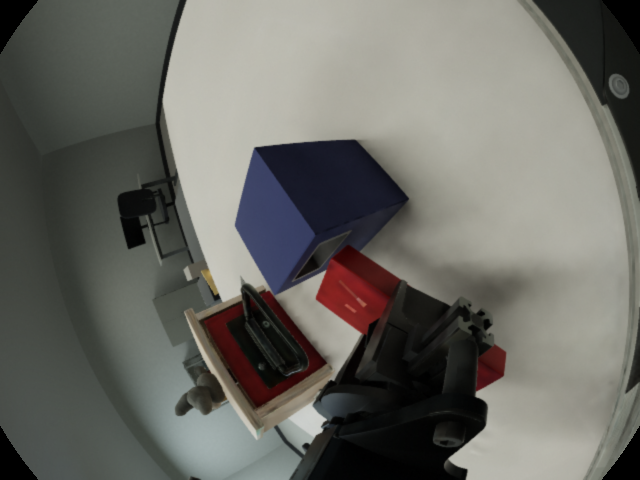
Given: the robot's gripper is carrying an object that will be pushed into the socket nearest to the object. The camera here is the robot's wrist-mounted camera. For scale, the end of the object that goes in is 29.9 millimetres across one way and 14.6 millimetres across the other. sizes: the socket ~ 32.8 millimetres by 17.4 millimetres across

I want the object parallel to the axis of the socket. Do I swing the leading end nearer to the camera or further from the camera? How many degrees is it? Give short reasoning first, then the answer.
If it were straight, the object would be seen about 81° from end-on
It's seen about 78° from end-on
Its back end leans 81 - 78 = 3° nearer to the camera, so its leading end points further from the camera
=> Nearer, 3°
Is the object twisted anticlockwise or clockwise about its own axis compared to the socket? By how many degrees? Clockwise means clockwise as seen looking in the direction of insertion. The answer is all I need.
Clockwise, 4°
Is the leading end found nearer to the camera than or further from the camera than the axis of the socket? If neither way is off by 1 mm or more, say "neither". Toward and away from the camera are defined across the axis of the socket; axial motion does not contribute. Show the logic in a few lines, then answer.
Leading end at (329, 272), socket at (319, 258)
Gap along the axis ≈ 7.7 mm
Pushed straight in, it lands at (320, 258)
Its miss has a component of 1.3 px further from the camera
Scale that way ≈ 0.49 px/mm
Offset = 1.3 / 0.49 = 2.7 mm
=> Further
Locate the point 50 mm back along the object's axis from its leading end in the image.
(417, 334)
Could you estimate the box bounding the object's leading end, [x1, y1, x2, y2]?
[313, 243, 348, 298]
